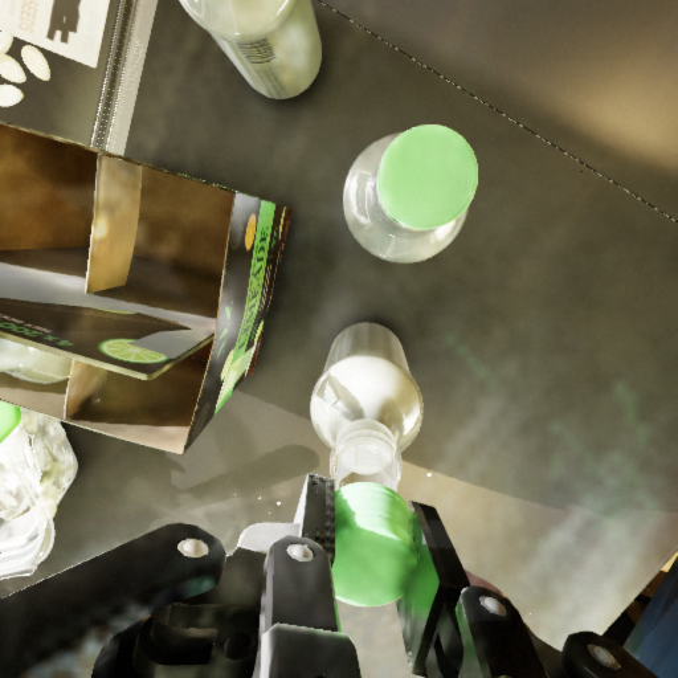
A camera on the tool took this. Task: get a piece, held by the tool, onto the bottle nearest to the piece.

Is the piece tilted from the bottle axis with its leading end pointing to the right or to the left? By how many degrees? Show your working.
Leading end at [365, 519]
10 mm back along its center line: [365, 546]
If it were straight, that would be at [365, 543]
The difference has a component of 0.3 px to the right
At about 3.91 px/mm, that's 0.3 / 3.91 = 0.1 mm
Its tail end leans asin(0.1 / 10) = 1° that way, so its leading end points to the left
Answer: Left, 1°
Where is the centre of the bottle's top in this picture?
[365, 493]
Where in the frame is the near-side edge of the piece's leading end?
[366, 481]
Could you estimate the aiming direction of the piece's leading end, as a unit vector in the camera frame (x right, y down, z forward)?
[0.05, -0.33, 0.94]
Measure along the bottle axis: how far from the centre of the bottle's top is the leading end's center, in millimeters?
12.6 mm
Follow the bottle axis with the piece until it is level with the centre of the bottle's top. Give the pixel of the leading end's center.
[365, 493]
